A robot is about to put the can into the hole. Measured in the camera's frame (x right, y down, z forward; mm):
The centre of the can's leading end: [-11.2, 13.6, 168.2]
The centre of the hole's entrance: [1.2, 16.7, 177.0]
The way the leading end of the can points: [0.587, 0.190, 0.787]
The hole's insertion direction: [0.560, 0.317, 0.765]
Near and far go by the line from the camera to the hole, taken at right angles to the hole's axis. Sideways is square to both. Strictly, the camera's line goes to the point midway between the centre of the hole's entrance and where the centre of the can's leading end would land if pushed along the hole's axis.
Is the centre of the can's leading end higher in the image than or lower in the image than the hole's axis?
lower

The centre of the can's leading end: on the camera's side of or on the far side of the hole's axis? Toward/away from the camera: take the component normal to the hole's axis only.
far side

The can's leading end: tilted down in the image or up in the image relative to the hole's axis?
up
